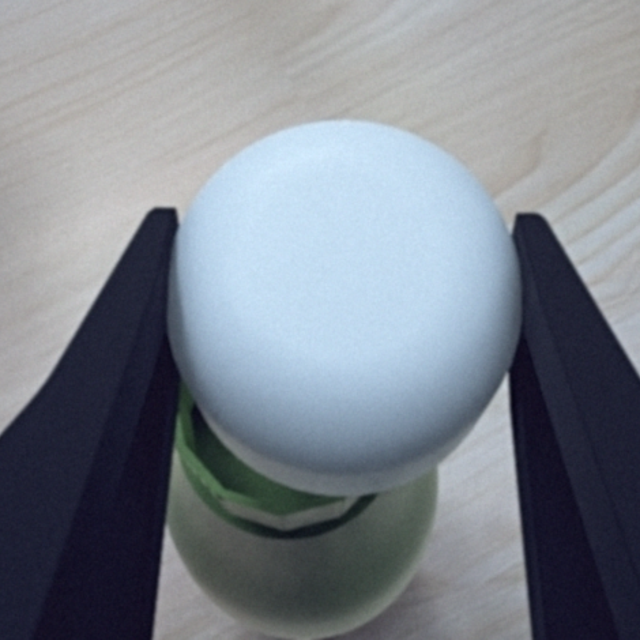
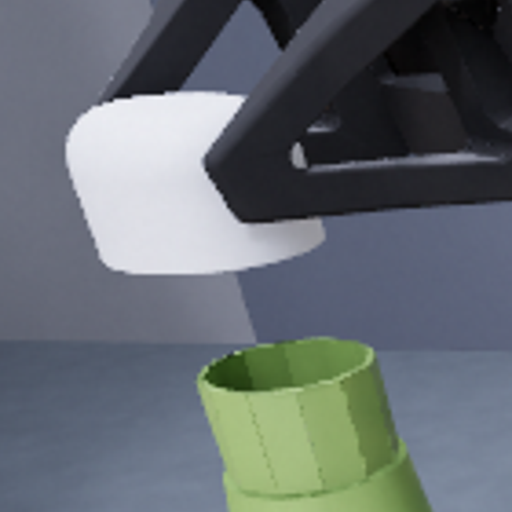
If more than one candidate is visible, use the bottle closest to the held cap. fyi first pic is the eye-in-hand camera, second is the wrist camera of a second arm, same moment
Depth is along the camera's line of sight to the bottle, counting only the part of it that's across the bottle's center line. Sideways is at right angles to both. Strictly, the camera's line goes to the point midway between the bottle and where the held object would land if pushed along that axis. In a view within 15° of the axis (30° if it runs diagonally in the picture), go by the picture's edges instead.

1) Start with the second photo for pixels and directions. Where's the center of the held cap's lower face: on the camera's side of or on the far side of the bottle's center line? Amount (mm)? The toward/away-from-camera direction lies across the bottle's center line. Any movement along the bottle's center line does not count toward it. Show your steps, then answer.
Lower end at (217, 246), bottle at (288, 364)
Gap along the axis ≈ 27.1 mm
Pushed straight on, it lands at (254, 362)
Its miss has a component of 7.9 px away from the camera
Scale that way ≈ 1.36 px/mm
Offset = 7.9 / 1.36 = 5.8 mm
=> 5.8 mm to the far side
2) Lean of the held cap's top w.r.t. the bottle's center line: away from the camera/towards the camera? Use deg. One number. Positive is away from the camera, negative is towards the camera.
0
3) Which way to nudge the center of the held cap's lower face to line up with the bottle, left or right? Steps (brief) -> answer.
Lower end at (217, 246), bottle at (288, 364)
Gap along the axis ≈ 27.1 mm
Pushed straight on, it lands at (254, 362)
Its miss has a component of 31.8 px left
Scale that way ≈ 4.84 px/mm
Offset = 31.8 / 4.84 = 6.6 mm
=> Right
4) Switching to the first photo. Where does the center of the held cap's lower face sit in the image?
(341, 329)
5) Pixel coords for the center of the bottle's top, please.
(285, 389)
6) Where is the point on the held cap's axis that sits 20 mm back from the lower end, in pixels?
(345, 288)
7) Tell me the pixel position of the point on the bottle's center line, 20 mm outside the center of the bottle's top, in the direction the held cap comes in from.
(281, 361)
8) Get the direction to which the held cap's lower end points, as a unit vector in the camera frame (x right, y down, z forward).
[-0.01, 0.42, 0.91]
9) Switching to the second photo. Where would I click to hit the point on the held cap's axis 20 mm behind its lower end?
(187, 153)
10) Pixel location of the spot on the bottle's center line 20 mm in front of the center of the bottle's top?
(262, 280)
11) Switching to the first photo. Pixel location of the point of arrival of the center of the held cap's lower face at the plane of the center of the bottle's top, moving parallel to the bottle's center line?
(338, 372)
